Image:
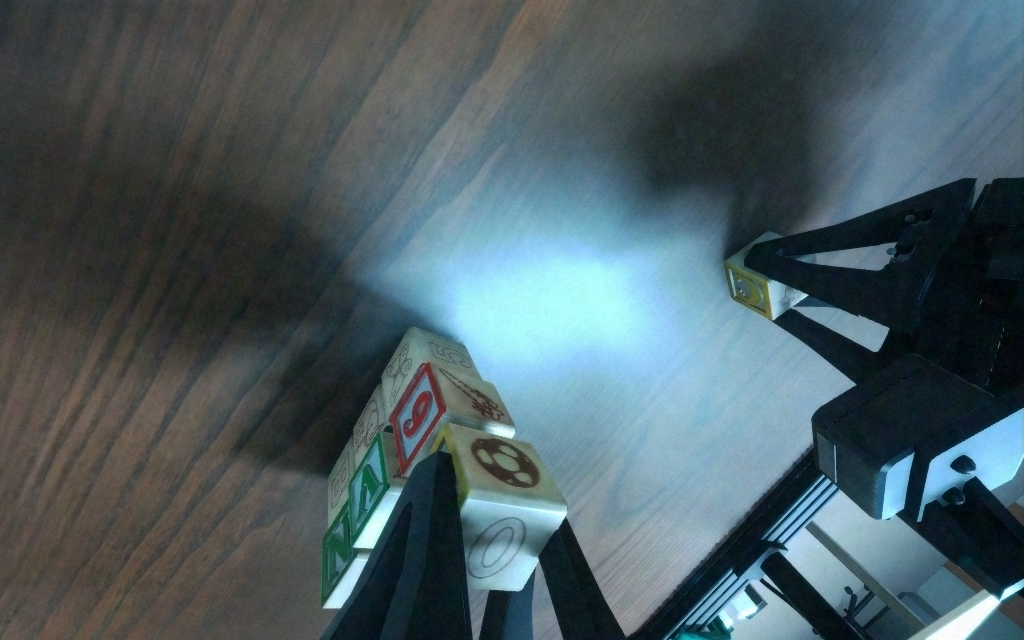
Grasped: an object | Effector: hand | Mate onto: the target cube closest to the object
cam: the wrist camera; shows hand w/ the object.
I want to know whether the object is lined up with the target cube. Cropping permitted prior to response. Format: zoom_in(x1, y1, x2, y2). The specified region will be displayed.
zoom_in(260, 300, 580, 620)
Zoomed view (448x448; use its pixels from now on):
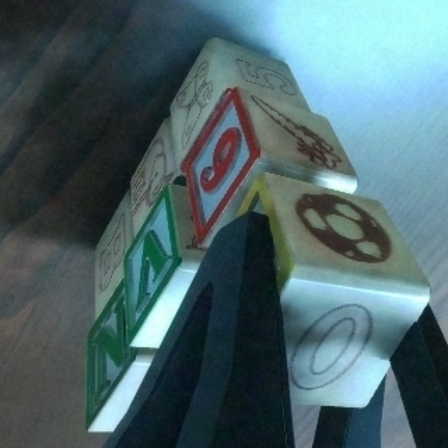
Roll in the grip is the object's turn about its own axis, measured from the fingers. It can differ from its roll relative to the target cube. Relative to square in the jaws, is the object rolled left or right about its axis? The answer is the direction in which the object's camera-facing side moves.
Left
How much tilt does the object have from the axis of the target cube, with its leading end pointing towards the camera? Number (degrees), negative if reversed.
-7
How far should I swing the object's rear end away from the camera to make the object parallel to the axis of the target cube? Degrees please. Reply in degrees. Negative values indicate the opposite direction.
7
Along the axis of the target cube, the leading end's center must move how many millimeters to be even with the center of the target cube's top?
11.2 mm
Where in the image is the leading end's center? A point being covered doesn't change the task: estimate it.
(292, 238)
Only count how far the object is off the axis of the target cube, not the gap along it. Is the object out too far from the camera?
No
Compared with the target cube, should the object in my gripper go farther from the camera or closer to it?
It should go farther from the camera.
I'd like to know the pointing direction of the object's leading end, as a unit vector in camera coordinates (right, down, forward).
[-0.33, -0.35, 0.88]
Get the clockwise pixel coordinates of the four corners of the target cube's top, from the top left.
(258, 154), (361, 183), (302, 266), (198, 248)
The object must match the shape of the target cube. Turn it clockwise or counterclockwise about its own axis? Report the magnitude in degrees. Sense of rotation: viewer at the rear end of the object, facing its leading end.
4 deg clockwise
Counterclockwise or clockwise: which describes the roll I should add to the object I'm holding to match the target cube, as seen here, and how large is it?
Clockwise, 4°.
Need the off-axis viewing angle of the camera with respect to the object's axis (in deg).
42
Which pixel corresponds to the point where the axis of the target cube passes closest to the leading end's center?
(294, 250)
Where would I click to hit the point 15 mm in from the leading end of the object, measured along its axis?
(310, 286)
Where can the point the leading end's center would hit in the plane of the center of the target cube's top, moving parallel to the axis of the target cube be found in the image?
(280, 203)
